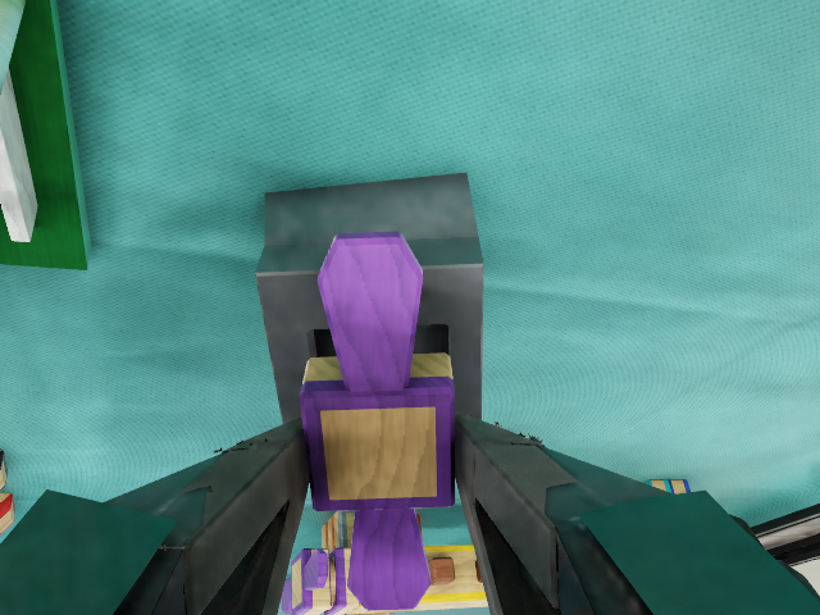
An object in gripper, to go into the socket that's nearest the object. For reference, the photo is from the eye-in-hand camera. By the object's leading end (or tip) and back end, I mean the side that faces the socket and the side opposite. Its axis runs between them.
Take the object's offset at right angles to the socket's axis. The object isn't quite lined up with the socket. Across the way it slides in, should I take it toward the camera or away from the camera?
away
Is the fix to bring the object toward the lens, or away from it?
Away from the lens, 6.1 mm.
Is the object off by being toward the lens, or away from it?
Toward the lens, 6.1 mm.
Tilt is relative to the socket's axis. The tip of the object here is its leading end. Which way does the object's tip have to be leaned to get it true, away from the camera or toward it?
Toward
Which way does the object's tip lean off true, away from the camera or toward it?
Away
